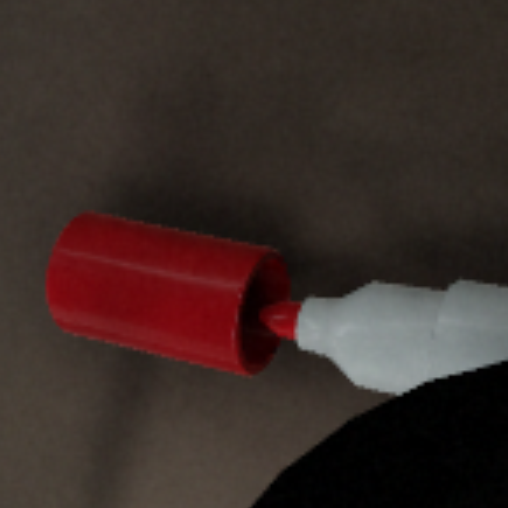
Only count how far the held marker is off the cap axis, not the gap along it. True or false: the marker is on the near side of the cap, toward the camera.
True
